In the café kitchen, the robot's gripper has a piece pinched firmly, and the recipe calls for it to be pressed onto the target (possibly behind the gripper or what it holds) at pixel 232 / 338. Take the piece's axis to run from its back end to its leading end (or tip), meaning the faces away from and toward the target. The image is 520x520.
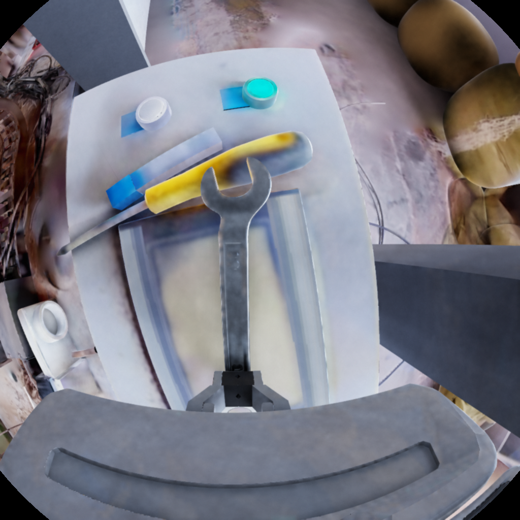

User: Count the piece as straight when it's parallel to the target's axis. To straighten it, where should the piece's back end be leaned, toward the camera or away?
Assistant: It should be leaned toward the camera.

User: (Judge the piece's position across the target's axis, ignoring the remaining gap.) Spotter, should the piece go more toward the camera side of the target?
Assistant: No

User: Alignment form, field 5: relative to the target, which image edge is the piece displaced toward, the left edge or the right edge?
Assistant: Right edge

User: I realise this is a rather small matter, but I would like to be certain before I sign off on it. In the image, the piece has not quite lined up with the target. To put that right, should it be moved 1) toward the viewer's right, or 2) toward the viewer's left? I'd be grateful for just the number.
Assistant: 2

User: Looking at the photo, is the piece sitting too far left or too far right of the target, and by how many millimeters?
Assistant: Too far right, 3.2 mm
